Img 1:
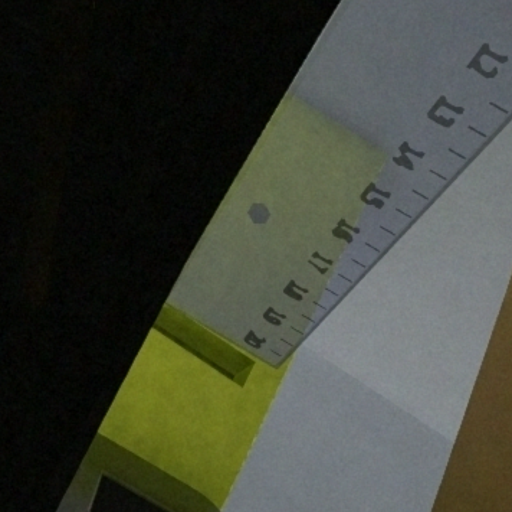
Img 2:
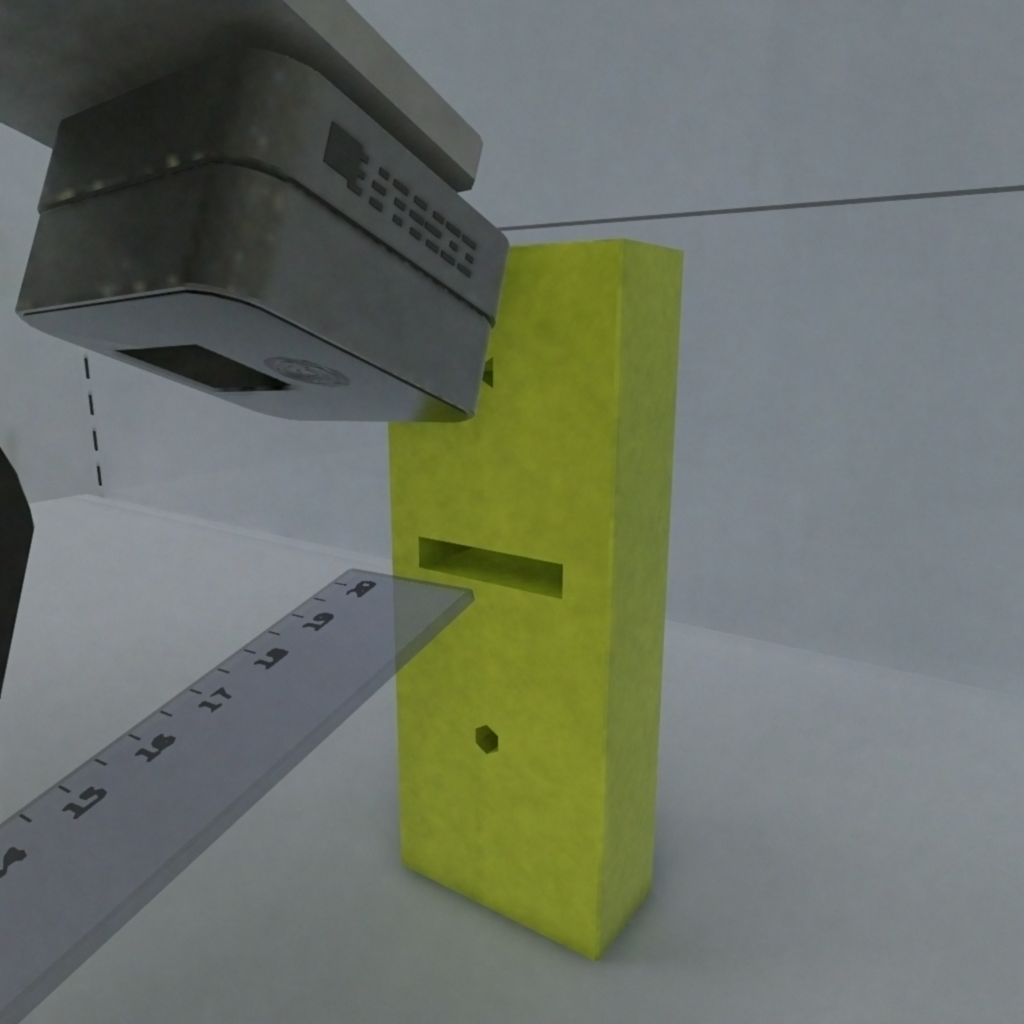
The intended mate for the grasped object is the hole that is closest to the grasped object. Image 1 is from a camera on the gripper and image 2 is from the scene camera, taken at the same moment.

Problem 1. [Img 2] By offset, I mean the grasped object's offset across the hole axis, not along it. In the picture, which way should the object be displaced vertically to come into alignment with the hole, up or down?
Down

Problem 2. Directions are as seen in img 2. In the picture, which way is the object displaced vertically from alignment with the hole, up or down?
Up

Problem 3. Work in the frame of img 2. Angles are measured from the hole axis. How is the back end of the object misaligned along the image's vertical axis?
Tilted down

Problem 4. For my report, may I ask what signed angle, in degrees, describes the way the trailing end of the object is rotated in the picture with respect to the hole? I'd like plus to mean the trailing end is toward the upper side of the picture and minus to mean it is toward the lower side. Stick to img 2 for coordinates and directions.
-15°

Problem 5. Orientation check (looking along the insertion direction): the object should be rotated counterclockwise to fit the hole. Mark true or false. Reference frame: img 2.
False

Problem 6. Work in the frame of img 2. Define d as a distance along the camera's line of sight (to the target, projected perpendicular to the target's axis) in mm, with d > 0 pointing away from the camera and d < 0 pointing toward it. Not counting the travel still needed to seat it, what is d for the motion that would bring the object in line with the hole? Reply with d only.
-4

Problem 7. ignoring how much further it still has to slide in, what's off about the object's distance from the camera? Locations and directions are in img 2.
it's too far

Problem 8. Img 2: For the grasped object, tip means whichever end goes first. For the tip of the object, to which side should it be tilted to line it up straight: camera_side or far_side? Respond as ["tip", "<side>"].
["tip", "far_side"]

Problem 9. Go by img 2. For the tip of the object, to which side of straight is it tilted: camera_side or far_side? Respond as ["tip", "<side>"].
["tip", "camera_side"]

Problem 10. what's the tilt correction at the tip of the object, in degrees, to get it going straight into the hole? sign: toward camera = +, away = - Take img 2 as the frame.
-7°
